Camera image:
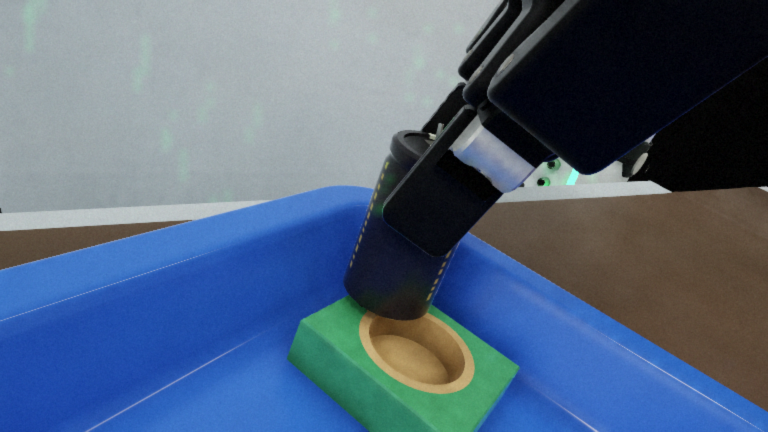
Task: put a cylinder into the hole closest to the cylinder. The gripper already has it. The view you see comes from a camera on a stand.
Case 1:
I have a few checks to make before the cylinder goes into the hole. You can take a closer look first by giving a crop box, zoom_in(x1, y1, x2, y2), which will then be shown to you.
zoom_in(300, 142, 590, 432)
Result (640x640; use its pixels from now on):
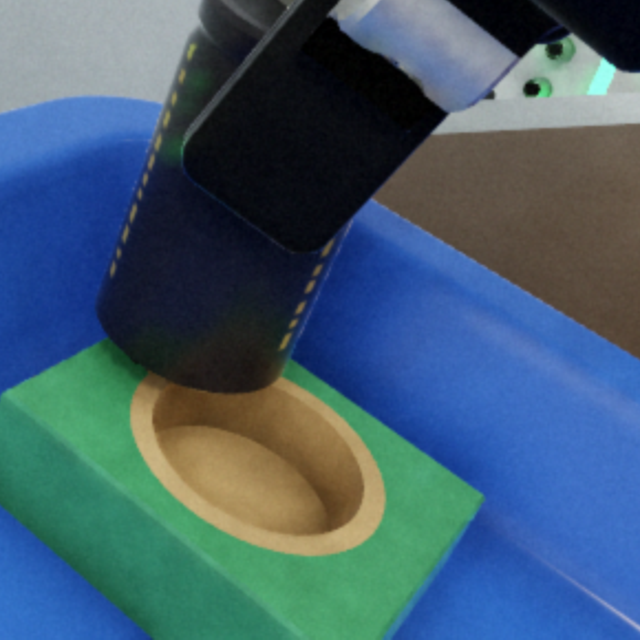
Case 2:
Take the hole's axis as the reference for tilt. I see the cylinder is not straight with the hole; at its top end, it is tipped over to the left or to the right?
It is tipped to the left.
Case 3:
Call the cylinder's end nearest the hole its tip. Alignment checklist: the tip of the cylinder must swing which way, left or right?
left
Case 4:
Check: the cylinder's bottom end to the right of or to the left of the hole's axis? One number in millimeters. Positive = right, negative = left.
-16
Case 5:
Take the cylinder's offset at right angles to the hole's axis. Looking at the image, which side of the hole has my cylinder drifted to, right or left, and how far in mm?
Left, 16 mm
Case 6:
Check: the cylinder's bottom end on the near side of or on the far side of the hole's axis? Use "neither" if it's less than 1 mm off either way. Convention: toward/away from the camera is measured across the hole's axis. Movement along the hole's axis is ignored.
far side
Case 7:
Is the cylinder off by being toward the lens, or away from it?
Away from the lens, 14 mm.
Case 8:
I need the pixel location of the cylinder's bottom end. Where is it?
x=190, y=331
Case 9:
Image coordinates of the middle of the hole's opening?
x=259, y=447
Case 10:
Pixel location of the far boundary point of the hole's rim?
x=281, y=389
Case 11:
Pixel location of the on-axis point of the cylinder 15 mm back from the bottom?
x=222, y=249
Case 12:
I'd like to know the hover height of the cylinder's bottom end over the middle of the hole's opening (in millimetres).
3 mm
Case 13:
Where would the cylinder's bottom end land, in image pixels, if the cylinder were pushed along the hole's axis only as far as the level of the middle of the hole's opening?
x=183, y=346
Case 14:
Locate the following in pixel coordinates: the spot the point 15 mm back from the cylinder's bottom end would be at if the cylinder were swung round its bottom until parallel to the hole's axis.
x=225, y=250
